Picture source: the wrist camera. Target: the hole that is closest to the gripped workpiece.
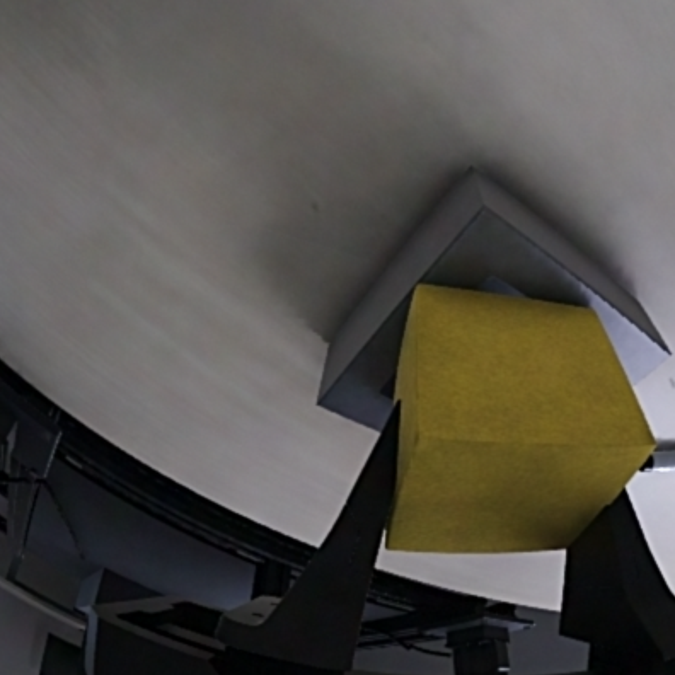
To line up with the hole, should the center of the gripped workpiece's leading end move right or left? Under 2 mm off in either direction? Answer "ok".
Right
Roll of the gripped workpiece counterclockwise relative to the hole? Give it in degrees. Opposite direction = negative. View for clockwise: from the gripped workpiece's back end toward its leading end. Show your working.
Across its leading end, its midline runs from [399, 353] to [566, 372]
Matched to the hole, that would run from [415, 324] to [546, 396]
So it's rolled about 26° counterclockwise
=> 26
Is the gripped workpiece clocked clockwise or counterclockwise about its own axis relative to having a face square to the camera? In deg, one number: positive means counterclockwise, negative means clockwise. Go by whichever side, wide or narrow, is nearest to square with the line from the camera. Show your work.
Across its leading end, its midline runs from [399, 353] to [566, 372]
Square to the camera, that would run from [401, 376] to [572, 349]
So it's rolled about 21° clockwise
=> -21
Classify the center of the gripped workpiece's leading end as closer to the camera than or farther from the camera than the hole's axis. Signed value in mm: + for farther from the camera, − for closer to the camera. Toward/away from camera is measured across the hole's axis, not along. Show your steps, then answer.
Leading end at [487, 364], hole at [499, 377]
Gap along the axis ≈ 0.7 mm
Pushed straight in, it lands at [486, 362]
Its miss has a component of 17.0 px closer to the camera
Scale that way ≈ 1.92 px/mm
Offset = 17.0 / 1.92 = 8.9 mm
=> -8.9
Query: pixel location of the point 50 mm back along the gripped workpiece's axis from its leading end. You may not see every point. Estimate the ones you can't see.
[505, 485]
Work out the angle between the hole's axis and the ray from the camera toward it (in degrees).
47°
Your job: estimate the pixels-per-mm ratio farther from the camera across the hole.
1.8
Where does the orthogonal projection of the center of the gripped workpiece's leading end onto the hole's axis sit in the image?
[499, 378]
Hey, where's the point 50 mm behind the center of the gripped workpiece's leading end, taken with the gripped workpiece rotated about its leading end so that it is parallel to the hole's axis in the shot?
[508, 485]
